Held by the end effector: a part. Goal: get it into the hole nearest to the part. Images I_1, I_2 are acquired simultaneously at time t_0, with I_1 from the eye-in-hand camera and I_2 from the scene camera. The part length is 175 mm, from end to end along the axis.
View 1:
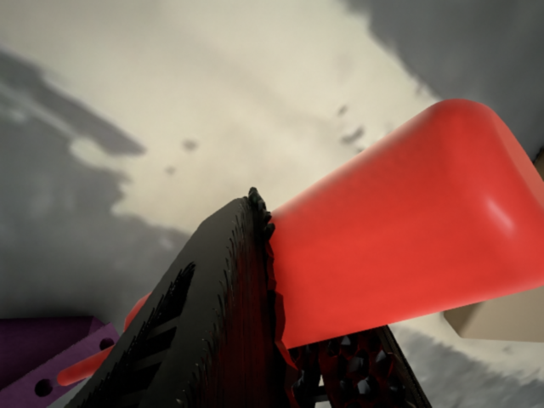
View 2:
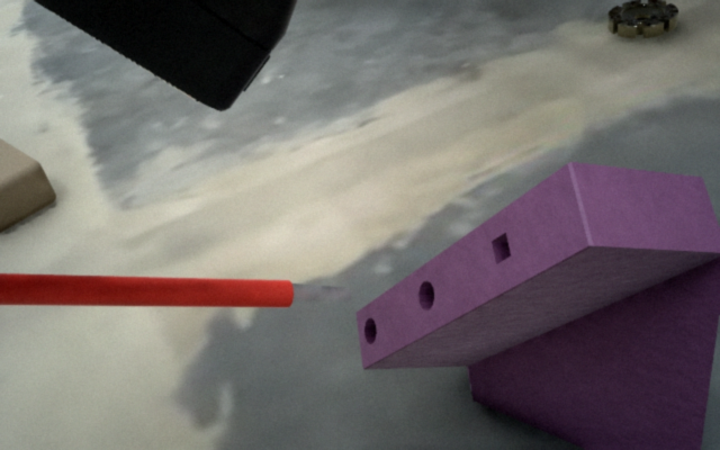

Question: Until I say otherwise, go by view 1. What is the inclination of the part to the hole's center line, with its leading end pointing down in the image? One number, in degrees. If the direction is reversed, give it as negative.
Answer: 0.4
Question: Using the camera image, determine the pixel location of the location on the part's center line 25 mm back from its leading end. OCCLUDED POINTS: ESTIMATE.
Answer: (75, 372)
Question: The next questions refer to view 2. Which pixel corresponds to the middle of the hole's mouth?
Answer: (426, 295)
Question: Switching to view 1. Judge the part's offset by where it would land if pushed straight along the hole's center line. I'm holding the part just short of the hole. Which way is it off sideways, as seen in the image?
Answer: Left.
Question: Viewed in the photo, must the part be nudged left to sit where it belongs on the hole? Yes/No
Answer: No
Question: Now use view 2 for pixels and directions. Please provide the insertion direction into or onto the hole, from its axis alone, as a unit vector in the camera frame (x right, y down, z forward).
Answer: [0.90, 0.05, 0.44]
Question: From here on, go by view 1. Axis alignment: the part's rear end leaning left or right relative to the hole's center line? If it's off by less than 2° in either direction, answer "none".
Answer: none
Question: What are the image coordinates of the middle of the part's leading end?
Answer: (53, 382)
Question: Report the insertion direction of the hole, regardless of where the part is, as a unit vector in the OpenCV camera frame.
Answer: [-0.65, 0.43, 0.63]
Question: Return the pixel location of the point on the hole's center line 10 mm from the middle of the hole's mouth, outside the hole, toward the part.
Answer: (50, 384)
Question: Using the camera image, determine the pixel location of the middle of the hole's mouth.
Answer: (44, 387)
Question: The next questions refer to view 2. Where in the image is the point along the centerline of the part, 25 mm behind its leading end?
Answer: (240, 293)
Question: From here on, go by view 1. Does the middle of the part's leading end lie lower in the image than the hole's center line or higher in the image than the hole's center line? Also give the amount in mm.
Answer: 0.7 mm lower
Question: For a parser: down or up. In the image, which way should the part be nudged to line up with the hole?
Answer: up
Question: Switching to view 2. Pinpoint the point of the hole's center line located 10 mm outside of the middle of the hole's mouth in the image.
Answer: (389, 295)
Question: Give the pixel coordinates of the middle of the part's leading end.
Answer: (348, 294)
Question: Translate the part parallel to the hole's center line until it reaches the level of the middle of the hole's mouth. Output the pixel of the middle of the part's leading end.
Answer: (430, 296)
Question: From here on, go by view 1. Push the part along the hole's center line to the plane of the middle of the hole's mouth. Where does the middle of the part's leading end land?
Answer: (39, 389)
